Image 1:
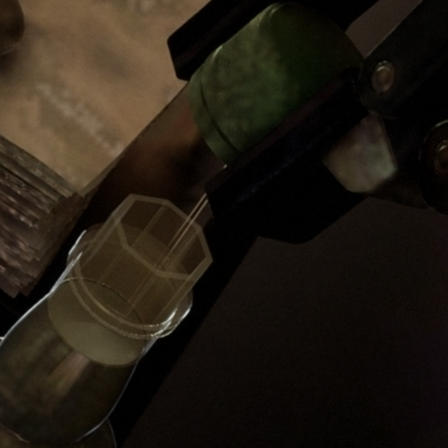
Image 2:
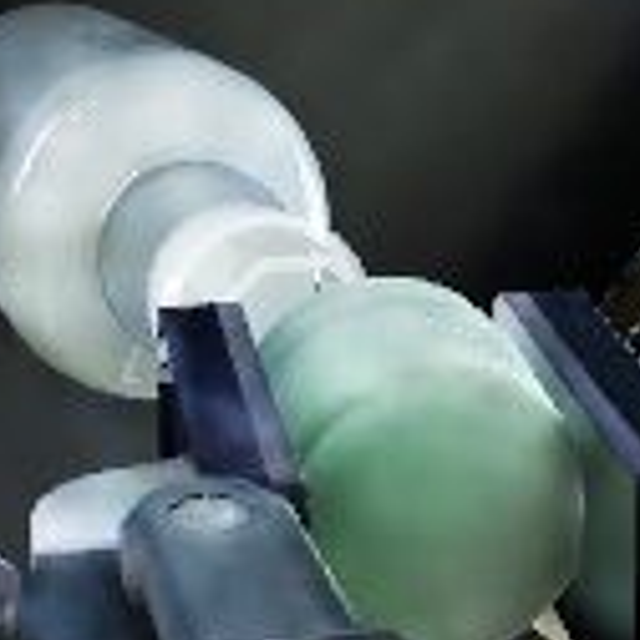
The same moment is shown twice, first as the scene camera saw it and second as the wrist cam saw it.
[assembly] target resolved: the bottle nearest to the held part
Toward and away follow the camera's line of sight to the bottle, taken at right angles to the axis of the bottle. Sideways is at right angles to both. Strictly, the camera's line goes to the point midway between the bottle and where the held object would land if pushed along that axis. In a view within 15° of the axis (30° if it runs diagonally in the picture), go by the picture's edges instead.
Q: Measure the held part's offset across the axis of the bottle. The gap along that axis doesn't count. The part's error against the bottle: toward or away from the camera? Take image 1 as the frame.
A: Toward

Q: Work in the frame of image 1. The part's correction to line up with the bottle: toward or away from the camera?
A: Away

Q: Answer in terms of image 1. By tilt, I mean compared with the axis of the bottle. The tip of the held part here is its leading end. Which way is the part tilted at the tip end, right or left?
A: Left

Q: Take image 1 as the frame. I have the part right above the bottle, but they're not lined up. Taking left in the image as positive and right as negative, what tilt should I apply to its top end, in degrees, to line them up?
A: 10.5°

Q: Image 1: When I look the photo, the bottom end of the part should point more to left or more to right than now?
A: right
